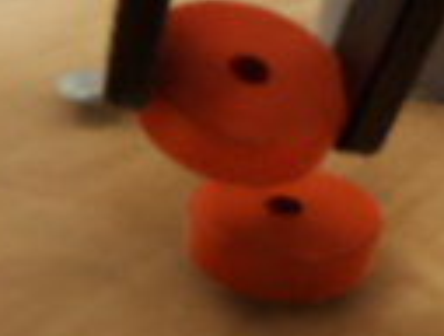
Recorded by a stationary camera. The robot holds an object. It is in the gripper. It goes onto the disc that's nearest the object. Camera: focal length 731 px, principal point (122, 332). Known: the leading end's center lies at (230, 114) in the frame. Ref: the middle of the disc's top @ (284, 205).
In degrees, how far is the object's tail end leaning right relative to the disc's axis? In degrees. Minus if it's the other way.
+14.1
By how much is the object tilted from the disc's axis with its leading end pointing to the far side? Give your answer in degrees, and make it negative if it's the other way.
+16.1
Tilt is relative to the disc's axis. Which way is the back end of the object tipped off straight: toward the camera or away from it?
The back end is tipped toward the camera.
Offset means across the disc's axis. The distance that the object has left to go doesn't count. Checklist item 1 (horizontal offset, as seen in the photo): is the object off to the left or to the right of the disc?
Left
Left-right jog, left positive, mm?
-11.7 mm
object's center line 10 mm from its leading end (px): (249, 67)
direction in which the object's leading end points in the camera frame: [-0.19, 0.52, 0.83]
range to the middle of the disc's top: 14.4 cm
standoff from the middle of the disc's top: 17.5 mm
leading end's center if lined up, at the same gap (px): (298, 116)
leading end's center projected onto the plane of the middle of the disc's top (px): (221, 202)
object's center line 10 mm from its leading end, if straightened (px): (236, 56)
